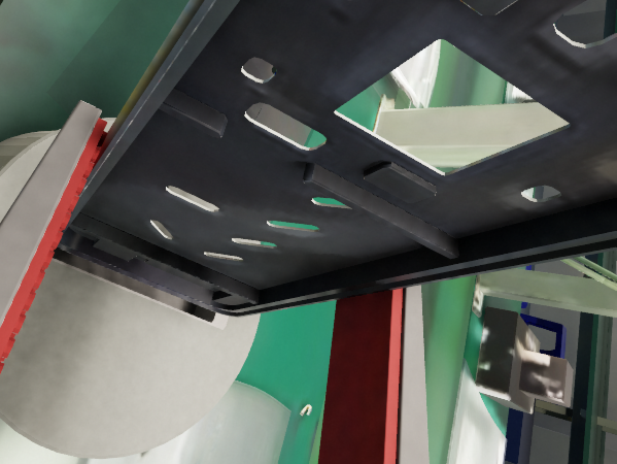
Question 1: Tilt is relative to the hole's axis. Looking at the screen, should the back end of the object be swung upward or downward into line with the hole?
downward
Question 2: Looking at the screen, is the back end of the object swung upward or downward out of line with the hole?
upward
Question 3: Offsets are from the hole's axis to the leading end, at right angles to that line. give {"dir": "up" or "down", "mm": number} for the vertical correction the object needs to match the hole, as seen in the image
{"dir": "down", "mm": 1.7}
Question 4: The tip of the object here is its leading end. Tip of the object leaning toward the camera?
No
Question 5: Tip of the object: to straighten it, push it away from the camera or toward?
Toward
